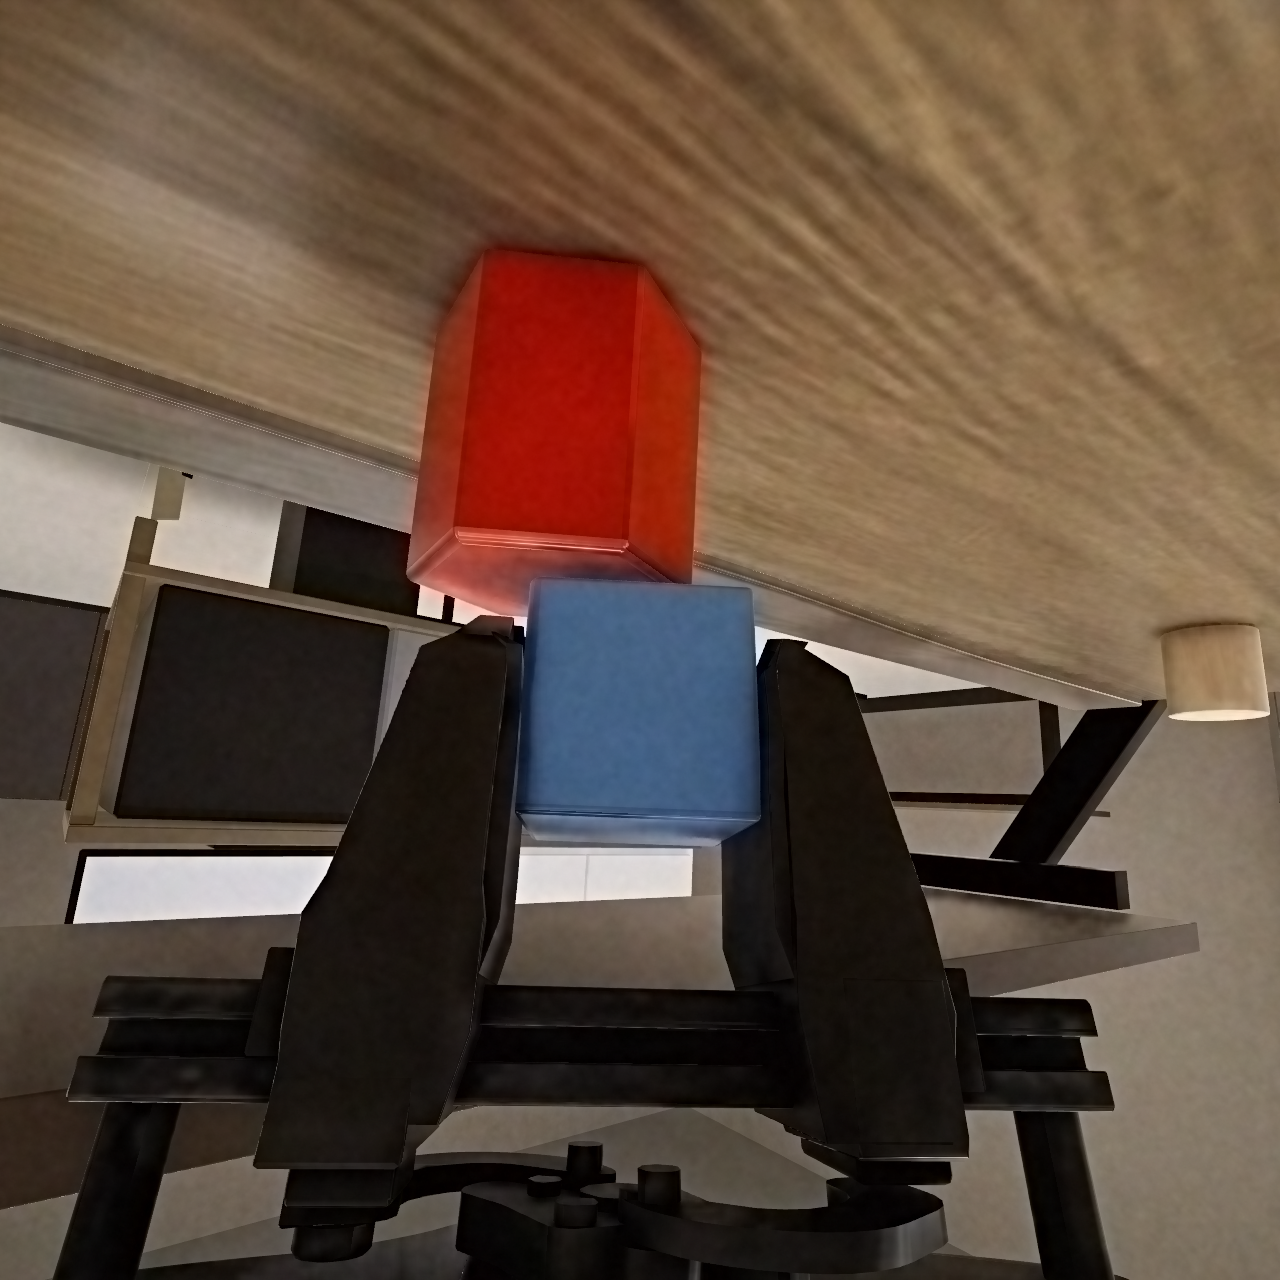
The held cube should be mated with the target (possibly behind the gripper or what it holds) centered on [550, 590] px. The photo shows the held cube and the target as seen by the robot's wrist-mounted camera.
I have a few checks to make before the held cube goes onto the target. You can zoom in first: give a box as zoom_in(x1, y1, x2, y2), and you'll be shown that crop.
zoom_in(160, 220, 930, 990)
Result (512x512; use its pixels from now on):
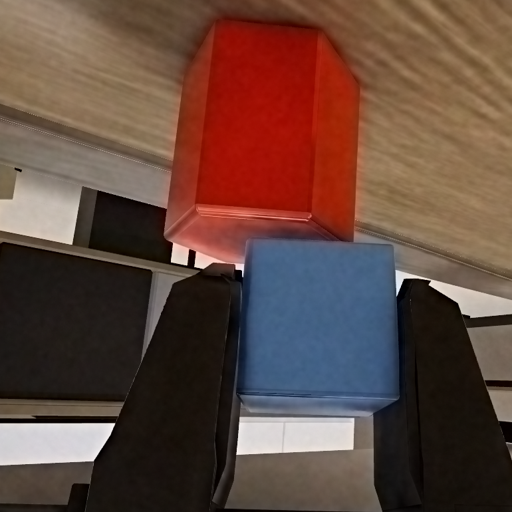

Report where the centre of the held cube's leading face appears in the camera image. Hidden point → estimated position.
(316, 269)

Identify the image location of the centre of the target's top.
(259, 246)

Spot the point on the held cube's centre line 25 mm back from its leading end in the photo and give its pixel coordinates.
(312, 386)

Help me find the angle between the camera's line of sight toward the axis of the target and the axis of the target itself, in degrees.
74°

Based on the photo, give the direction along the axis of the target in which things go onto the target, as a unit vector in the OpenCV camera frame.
[0.05, -0.97, 0.22]

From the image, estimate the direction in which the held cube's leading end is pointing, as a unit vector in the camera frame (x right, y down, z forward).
[0.03, -0.93, 0.36]

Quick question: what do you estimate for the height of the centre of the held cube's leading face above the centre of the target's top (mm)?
5 mm

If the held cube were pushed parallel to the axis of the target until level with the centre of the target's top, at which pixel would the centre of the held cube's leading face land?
(317, 246)

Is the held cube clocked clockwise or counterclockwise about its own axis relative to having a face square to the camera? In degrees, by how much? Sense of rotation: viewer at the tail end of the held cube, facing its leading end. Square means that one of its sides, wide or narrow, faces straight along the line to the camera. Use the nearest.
Clockwise, 3°

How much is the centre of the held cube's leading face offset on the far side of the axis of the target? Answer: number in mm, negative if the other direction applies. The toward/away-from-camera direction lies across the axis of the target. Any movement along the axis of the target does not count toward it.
-3

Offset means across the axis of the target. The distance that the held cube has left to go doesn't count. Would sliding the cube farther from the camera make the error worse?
No

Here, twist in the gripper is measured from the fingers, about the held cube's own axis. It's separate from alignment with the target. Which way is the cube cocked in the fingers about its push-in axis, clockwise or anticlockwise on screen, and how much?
anticlockwise, 3°

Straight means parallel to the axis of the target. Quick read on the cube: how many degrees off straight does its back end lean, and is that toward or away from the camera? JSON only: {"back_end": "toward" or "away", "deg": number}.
{"back_end": "toward", "deg": 8}

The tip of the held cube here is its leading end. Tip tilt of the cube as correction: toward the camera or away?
As correction, the tip should be tilted 8° toward the camera.

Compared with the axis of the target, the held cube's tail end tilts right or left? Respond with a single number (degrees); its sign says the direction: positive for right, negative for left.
0
